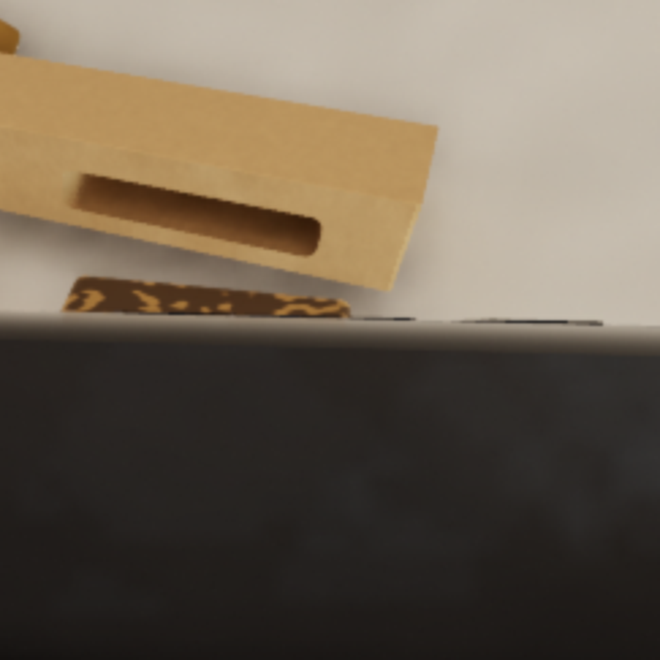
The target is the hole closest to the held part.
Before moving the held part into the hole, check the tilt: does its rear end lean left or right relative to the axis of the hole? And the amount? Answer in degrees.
3 deg right
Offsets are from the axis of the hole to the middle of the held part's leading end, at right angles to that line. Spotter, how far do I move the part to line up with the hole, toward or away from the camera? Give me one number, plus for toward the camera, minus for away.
+3.9 mm
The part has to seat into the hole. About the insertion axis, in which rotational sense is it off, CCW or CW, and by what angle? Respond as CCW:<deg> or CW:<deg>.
CCW:4
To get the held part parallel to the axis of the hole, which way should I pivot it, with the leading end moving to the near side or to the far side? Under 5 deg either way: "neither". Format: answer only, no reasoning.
Near side
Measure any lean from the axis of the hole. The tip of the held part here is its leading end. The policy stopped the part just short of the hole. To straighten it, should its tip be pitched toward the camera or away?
Its tip should be pitched toward the camera.
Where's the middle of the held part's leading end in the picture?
[209, 301]
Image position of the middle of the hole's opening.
[186, 213]
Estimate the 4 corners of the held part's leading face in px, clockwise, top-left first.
[78, 271], [350, 298], [343, 331], [79, 304]
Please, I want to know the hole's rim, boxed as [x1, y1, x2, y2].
[60, 168, 324, 259]
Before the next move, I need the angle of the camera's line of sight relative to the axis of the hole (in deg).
38
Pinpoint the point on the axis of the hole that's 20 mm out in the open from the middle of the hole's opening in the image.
[166, 255]
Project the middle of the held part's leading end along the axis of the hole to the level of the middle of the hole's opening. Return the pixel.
[231, 244]
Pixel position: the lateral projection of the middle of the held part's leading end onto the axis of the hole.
[160, 268]
